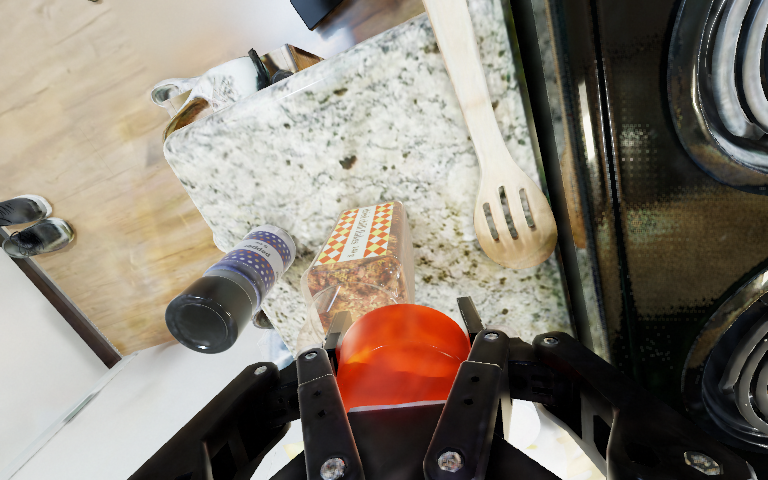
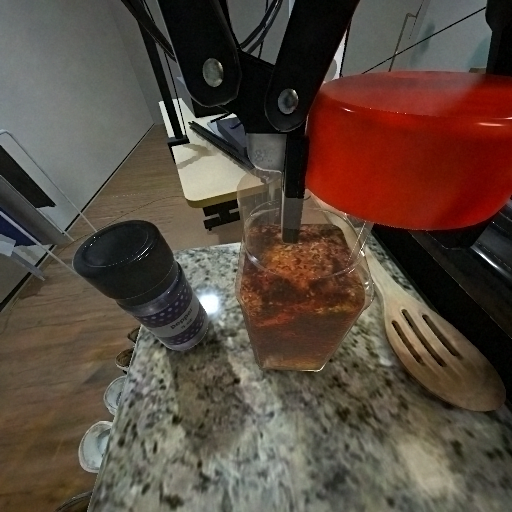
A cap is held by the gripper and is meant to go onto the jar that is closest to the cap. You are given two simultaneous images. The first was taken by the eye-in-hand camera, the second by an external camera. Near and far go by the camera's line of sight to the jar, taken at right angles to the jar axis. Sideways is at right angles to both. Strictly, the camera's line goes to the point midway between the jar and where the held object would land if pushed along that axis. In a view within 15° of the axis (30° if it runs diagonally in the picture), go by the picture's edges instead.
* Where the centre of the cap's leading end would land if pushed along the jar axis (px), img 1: (404, 350)
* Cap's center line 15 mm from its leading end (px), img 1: (405, 383)
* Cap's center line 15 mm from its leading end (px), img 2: (411, 120)

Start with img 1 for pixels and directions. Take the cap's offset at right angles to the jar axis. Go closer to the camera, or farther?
Farther.

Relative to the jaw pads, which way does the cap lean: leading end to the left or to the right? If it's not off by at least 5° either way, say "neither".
neither
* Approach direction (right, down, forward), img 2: [0.07, 0.67, 0.74]
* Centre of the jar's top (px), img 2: (306, 183)
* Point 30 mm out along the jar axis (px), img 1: (337, 412)
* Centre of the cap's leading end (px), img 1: (404, 355)
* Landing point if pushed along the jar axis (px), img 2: (382, 183)

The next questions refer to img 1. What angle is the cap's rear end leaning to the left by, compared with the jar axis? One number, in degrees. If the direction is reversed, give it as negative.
-1

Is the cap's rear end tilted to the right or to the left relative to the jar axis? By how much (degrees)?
1° right
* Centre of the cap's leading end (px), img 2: (386, 173)
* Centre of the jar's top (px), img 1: (349, 354)
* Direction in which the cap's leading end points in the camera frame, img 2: [0.05, 0.66, 0.75]
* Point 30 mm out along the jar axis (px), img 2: (321, 69)
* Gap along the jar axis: 3.3 mm
